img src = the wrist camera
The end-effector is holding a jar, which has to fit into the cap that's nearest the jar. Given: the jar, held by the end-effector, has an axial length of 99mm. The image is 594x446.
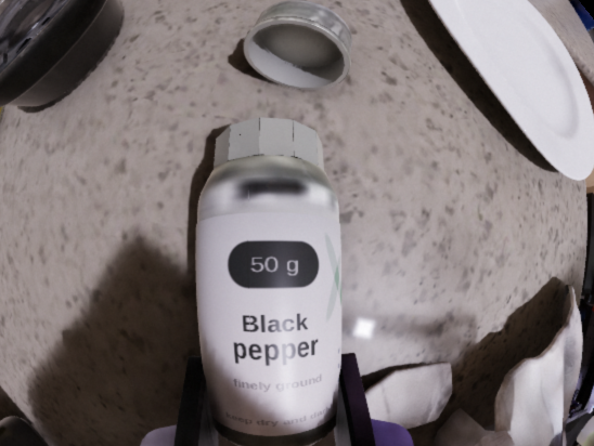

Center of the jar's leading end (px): (268, 146)
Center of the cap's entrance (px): (295, 58)
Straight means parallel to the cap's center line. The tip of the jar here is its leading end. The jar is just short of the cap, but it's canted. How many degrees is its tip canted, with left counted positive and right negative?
+14°
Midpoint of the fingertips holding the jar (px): (273, 365)
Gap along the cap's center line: 0.0392 m
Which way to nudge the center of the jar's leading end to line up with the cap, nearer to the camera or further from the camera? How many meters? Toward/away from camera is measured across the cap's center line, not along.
Nearer, 0.0045 m
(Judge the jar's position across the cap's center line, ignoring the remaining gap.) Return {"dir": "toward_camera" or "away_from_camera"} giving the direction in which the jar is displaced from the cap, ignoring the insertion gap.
{"dir": "away_from_camera"}
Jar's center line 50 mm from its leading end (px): (270, 295)
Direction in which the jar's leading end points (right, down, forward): [-0.02, -0.99, 0.13]
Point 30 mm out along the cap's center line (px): (276, 119)
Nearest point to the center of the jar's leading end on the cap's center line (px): (269, 141)
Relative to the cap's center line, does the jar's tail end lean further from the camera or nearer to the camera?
Nearer
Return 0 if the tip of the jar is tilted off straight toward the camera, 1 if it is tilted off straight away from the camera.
1
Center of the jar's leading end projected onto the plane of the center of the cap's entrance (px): (293, 65)
